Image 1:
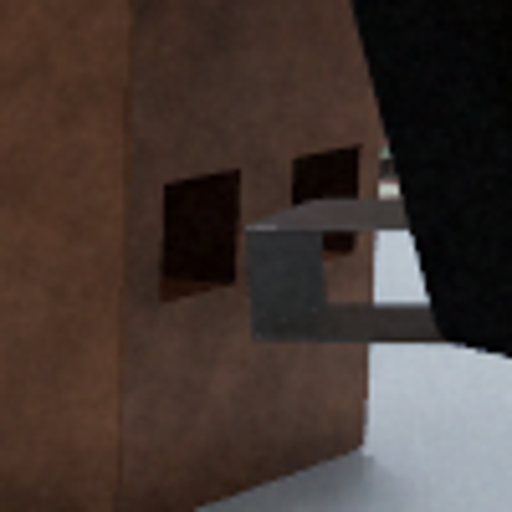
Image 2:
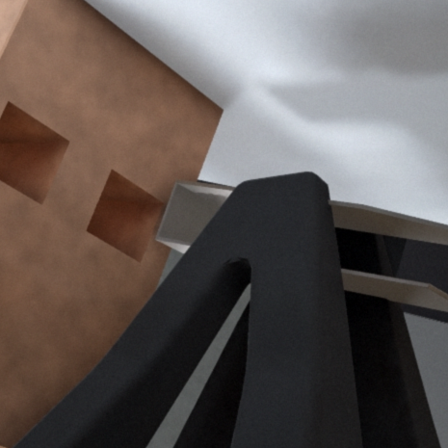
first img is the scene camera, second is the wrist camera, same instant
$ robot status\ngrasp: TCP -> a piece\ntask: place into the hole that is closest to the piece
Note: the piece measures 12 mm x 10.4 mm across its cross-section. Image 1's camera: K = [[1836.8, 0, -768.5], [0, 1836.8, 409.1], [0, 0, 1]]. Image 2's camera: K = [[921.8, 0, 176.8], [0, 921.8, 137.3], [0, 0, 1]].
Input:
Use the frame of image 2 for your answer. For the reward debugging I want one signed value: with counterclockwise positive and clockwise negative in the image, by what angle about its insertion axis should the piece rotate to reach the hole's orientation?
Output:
-5°

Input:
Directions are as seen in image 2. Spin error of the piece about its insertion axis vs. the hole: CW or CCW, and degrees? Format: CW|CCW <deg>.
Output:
CCW 5

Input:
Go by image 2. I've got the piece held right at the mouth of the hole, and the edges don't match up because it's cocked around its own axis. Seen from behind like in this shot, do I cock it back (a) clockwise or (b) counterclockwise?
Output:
a

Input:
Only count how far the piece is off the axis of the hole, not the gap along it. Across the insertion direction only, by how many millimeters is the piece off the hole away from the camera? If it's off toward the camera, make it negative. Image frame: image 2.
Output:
+5 mm

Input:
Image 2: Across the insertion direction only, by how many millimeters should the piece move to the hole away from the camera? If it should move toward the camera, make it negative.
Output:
-5 mm

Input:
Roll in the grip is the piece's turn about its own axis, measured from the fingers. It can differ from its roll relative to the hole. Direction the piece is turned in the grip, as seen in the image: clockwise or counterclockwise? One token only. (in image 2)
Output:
counterclockwise

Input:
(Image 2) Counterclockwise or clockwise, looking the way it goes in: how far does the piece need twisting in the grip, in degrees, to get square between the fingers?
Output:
clockwise, 7 degrees

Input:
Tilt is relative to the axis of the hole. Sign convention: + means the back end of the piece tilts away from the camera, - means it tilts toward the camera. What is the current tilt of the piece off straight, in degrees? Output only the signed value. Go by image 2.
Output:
-2

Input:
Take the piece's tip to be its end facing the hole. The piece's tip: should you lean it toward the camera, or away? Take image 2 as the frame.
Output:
toward

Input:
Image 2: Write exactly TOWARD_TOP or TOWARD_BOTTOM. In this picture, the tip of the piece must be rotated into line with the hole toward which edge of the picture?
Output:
TOWARD_BOTTOM

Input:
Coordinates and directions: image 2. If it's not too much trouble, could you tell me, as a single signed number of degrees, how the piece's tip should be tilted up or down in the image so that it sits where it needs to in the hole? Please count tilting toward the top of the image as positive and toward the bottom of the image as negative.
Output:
-4°
